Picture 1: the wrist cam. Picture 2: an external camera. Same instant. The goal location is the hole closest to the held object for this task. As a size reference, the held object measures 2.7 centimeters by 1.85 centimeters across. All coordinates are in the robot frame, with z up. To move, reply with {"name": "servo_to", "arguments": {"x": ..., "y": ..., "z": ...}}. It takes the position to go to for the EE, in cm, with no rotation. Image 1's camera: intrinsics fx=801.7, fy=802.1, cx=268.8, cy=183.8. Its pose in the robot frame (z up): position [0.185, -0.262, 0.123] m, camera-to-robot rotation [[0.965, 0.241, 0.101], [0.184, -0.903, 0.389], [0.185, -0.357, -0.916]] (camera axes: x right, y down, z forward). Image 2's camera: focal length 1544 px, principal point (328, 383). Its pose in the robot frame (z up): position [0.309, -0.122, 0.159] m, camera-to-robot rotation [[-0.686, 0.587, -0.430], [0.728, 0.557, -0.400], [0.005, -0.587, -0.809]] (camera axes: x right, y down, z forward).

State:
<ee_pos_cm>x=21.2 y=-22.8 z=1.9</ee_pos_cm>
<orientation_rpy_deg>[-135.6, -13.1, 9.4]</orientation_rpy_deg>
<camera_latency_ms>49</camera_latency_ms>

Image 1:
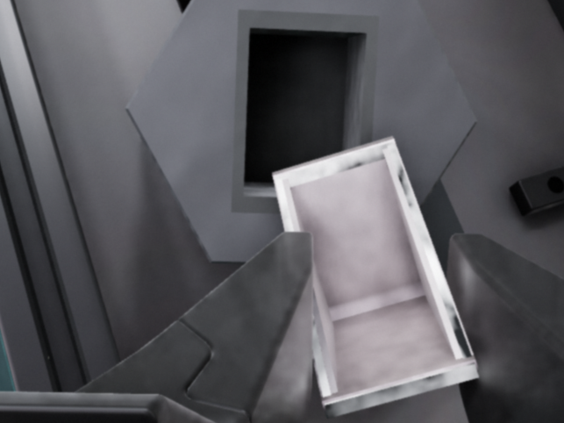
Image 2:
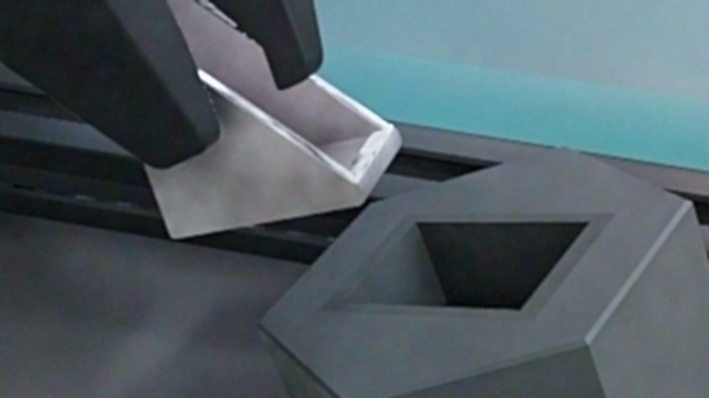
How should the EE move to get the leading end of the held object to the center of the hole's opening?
{"name": "servo_to", "arguments": {"x": 20.1, "y": -20.7, "z": 1.3}}
